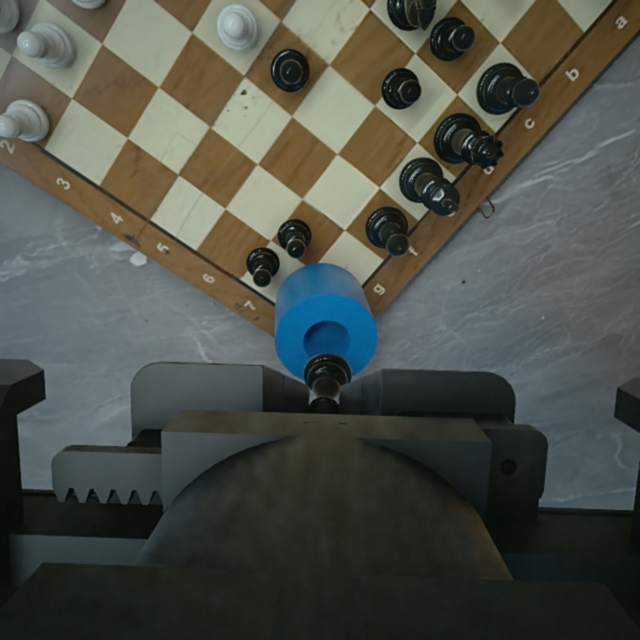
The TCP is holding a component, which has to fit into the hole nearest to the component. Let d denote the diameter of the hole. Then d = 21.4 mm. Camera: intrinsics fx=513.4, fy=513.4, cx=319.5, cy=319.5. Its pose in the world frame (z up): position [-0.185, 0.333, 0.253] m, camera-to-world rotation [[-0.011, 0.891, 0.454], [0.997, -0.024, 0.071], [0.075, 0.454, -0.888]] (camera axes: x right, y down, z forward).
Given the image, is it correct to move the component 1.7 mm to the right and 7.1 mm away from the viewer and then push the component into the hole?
Not yet. Tilt the component's back end 8.6 deg to the right, pivoting on its leading end. Then make that move, and guide it straight in.
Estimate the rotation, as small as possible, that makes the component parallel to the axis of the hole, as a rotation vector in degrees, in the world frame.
[-8, -2, 0]
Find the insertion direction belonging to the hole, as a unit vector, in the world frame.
[0.00, 0.00, -1.00]
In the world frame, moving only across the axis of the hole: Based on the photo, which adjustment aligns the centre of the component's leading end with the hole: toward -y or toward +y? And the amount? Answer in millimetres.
+y, 2.8 mm
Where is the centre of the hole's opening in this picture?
[326, 341]
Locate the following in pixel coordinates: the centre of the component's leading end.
[327, 372]
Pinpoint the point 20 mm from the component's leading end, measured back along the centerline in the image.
[324, 405]
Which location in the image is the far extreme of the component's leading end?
[331, 391]
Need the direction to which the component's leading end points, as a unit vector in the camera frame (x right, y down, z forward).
[0.07, -0.49, 0.87]
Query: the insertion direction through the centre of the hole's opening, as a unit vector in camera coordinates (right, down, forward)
[-0.07, -0.45, 0.89]
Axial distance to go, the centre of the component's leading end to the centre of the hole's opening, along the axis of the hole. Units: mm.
35.6 mm
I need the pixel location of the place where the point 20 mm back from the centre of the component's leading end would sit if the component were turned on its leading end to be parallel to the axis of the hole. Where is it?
[333, 403]
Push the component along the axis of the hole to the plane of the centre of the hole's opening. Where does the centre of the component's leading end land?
[320, 328]
